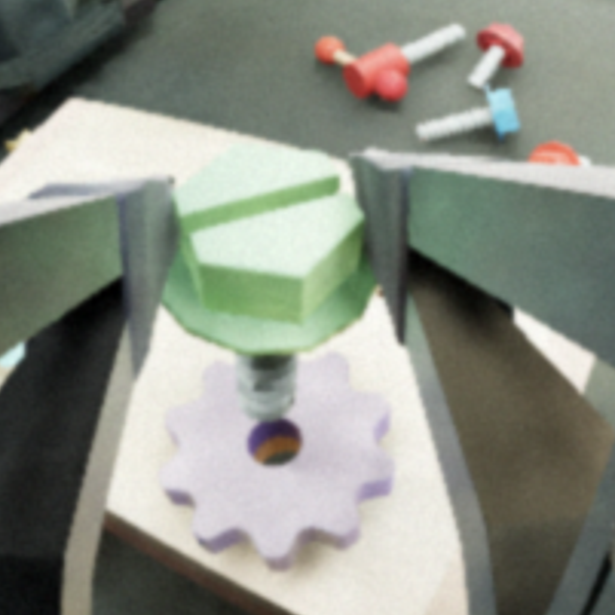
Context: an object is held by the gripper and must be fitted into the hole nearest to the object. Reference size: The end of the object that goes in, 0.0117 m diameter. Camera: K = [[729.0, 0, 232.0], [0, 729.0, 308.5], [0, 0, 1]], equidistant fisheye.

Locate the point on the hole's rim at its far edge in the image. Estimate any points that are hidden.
(267, 418)
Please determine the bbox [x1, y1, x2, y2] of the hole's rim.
[247, 417, 301, 466]
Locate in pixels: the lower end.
(263, 400)
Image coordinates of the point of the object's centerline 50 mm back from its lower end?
(263, 240)
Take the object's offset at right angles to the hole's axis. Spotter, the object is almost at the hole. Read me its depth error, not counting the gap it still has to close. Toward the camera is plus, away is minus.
-3.3 mm
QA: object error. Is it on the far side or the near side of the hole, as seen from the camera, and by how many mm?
Far side, 3.3 mm
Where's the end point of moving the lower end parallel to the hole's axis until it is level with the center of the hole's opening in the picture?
(271, 428)
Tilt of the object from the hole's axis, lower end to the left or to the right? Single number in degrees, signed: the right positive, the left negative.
-7
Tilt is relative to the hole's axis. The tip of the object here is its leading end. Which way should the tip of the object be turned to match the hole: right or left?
Right
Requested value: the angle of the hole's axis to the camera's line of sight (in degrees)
29 deg
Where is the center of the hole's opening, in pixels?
(274, 441)
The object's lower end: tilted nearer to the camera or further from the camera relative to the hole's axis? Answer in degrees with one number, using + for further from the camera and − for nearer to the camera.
5
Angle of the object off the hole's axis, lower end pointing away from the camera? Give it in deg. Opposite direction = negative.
5
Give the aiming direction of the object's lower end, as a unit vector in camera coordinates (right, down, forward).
[0.04, 0.58, 0.82]
